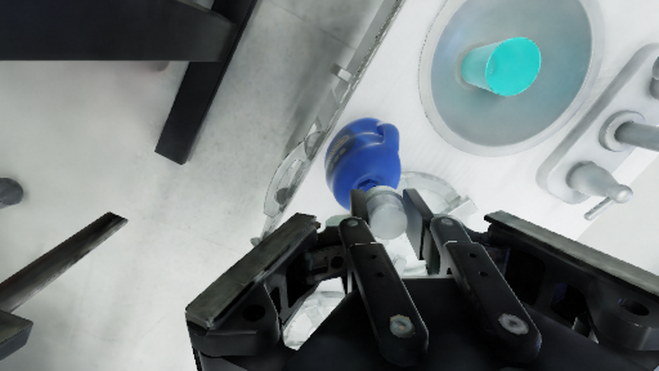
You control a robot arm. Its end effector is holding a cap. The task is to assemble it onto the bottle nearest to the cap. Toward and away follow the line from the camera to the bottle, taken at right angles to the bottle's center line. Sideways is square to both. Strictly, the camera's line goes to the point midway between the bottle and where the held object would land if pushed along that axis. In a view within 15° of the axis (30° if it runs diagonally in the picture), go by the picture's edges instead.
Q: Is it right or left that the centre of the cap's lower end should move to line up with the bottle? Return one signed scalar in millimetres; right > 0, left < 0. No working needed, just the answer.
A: -3.6

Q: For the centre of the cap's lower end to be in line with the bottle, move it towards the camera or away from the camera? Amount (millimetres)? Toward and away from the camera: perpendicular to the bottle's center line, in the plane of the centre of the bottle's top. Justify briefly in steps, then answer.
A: Leading end at (381, 205), bottle at (371, 196)
Gap along the axis ≈ 27.6 mm
Pushed straight on, it lands at (373, 187)
Its miss has a component of 7.8 px towards the camera
Scale that way ≈ 1.4 px/mm
Offset = 7.8 / 1.4 = 5.6 mm
Answer: 5.6 mm away

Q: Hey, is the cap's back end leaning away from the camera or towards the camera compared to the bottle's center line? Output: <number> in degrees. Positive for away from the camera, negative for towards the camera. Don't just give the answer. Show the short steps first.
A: If it were straight, the cap would be seen about 28° from end-on
It's seen about 24° from end-on
Its back end leans 28 - 24 = 4° towards the camera, so its leading end points away from the camera
Answer: -4
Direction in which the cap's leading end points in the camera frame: [0.00, -0.31, 0.95]
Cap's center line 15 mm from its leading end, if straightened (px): (386, 218)
